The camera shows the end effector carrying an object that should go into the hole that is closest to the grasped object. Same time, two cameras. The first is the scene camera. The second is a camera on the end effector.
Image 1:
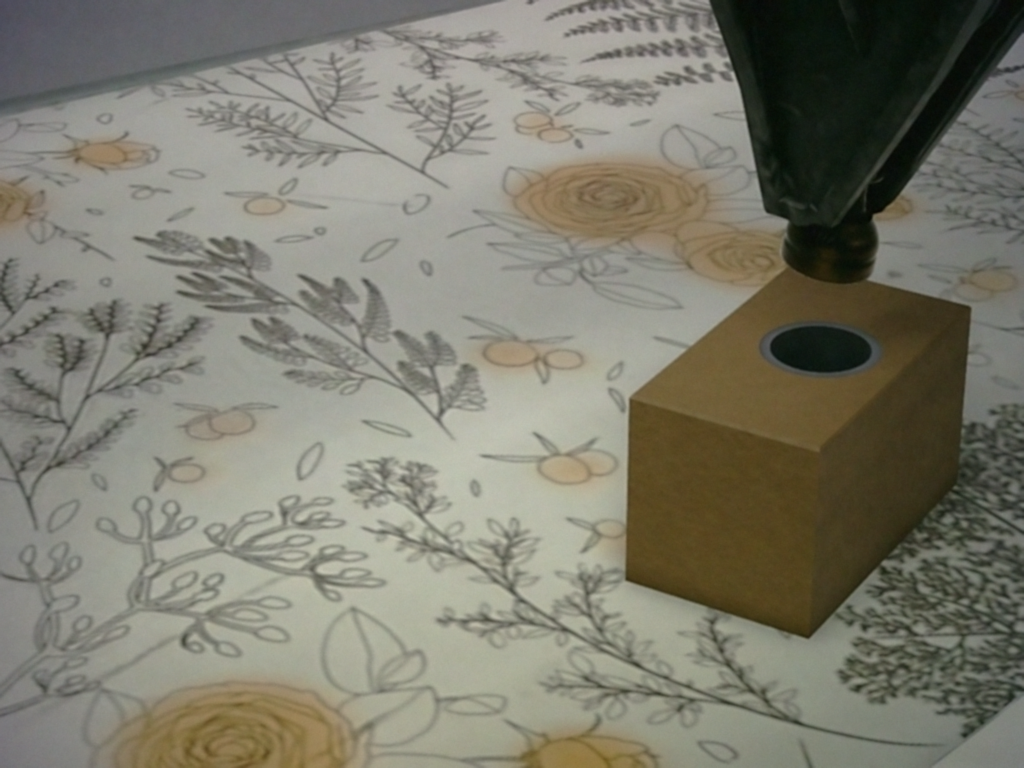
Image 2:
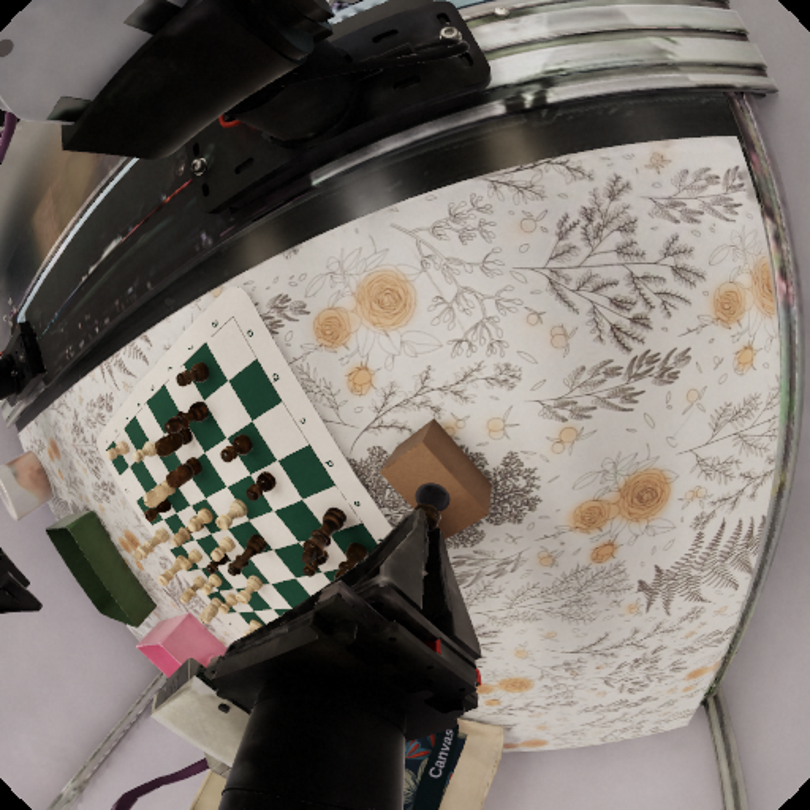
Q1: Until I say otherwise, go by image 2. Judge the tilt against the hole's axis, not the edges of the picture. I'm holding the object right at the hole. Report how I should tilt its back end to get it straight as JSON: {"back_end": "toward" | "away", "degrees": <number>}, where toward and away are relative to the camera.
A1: {"back_end": "toward", "degrees": 9}

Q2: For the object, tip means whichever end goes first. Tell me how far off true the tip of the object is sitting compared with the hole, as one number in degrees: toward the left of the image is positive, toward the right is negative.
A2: -2°

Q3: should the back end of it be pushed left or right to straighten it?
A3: right

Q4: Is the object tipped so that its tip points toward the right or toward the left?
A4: Its tip points toward the right.
